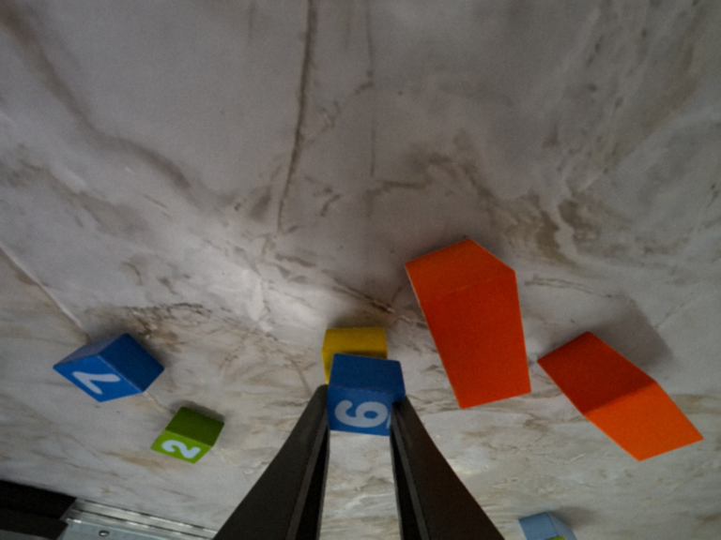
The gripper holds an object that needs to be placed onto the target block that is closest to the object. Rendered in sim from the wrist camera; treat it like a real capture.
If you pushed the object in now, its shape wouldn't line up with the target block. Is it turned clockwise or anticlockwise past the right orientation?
It's turned clockwise past it.

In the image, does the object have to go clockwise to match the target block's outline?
No.

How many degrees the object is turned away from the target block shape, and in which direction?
11° clockwise

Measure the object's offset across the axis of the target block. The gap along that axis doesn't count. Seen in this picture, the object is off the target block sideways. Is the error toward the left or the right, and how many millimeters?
Toward the right, 3.0 mm

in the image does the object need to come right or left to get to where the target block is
left

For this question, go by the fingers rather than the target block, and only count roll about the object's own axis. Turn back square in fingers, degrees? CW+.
-9°

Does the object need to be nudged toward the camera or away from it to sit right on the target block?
Away from it
